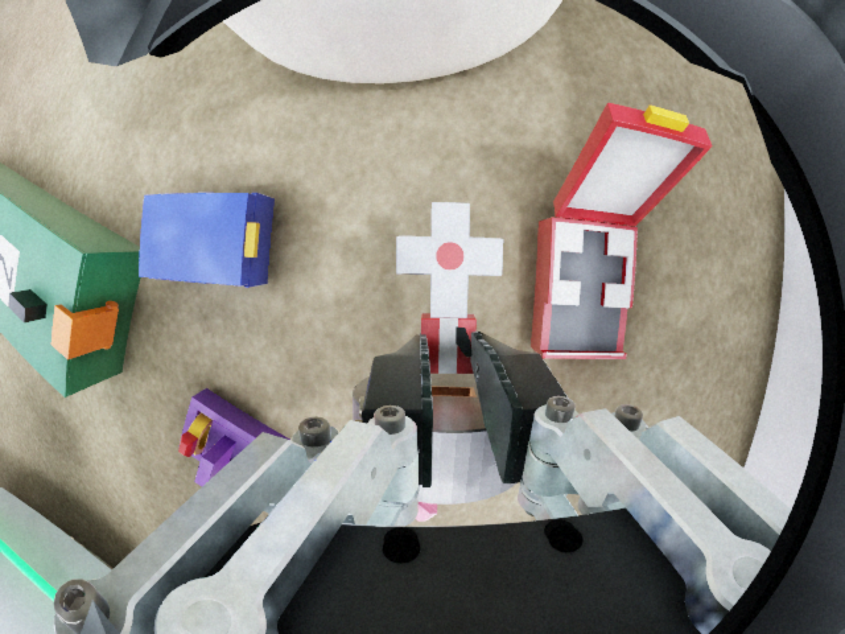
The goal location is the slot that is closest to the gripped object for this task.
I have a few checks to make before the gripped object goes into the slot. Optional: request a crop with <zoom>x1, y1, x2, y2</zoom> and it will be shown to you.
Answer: <zoom>280, 180, 580, 480</zoom>
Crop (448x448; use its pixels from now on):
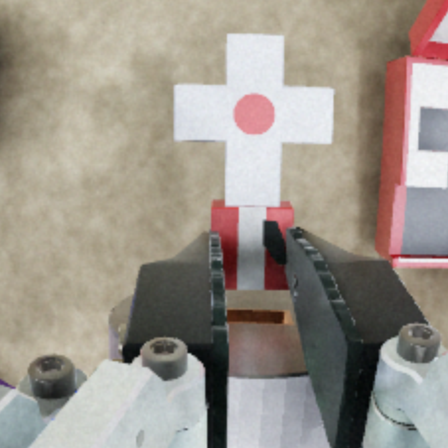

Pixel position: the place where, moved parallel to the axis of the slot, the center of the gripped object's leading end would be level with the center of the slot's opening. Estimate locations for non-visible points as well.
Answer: [247, 316]

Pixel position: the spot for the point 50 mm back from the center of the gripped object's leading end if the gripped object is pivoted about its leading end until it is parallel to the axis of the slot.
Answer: [259, 63]

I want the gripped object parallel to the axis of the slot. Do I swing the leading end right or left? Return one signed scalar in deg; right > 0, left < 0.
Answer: -1

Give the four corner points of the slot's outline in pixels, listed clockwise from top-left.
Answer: [207, 308], [284, 311], [288, 323], [206, 321]

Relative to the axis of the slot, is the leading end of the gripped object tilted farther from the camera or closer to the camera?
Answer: Farther

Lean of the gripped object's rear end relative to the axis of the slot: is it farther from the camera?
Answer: No

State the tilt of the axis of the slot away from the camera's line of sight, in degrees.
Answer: 70°

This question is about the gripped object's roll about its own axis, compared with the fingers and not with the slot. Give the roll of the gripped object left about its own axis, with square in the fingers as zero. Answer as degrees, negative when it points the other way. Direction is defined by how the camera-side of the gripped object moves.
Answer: +1

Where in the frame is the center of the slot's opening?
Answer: [246, 316]

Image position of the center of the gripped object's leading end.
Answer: [249, 283]
